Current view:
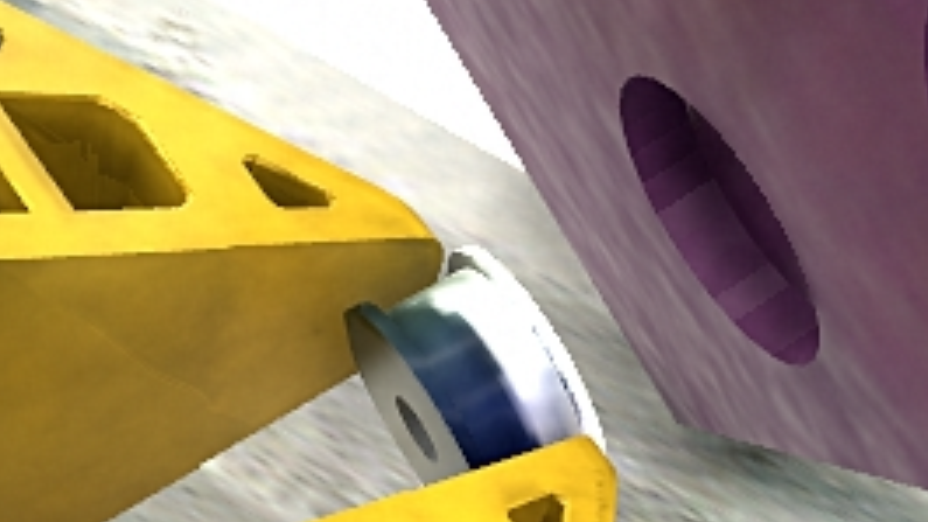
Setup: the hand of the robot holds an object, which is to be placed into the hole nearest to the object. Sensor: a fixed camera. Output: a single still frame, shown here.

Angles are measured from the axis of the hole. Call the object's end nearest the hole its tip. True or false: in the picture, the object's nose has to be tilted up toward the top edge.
True

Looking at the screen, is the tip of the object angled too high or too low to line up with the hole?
Too low

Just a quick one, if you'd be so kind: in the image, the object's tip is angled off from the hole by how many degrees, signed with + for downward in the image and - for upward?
+3.0°

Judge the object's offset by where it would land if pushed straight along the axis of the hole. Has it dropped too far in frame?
Yes

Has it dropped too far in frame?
Yes

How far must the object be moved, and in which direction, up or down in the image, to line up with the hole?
1.4 mm up

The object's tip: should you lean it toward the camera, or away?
toward

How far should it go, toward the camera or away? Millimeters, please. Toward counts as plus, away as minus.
+3.2 mm

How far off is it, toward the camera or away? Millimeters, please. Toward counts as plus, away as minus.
-3.2 mm
